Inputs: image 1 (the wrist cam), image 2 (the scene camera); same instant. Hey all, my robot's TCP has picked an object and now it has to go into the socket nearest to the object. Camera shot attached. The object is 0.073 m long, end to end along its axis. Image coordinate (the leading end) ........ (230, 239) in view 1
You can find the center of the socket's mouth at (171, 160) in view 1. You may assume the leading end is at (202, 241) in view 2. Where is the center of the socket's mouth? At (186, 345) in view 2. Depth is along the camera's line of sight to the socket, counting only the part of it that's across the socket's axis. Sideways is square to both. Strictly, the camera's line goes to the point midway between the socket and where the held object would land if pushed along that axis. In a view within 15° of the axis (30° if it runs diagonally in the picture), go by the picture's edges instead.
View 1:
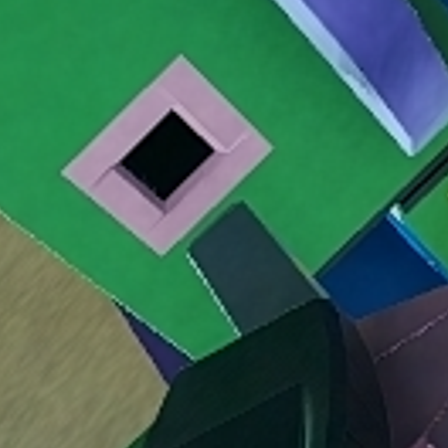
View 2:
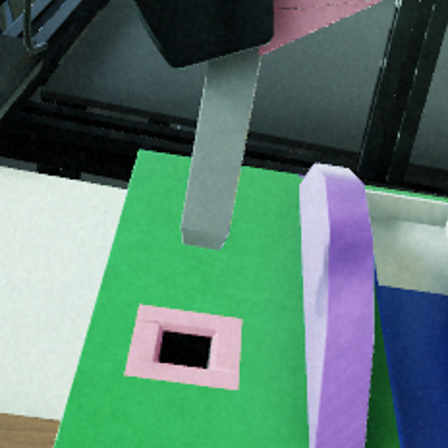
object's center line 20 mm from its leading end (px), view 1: (275, 300)
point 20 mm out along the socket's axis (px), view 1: (226, 228)
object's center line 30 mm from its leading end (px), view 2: (226, 104)
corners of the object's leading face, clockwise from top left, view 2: (184, 232), (223, 238), (221, 252), (181, 245)
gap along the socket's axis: 25.7 mm
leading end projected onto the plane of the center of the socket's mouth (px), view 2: (186, 336)
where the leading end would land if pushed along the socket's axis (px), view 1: (157, 149)
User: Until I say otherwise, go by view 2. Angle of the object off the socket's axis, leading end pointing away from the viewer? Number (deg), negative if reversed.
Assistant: -14.2
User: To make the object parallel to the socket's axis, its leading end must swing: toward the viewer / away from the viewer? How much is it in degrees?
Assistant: away, 14.2°
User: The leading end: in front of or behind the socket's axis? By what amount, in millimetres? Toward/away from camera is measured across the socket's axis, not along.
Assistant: behind, 3.0 mm
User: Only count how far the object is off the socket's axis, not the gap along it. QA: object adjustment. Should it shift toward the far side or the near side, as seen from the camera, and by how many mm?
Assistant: Near side, 3.0 mm
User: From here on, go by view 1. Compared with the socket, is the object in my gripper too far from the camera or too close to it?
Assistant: It's too close to the camera.
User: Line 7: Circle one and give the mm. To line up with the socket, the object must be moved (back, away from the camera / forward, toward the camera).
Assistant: Back, away from the camera, 3.0 mm
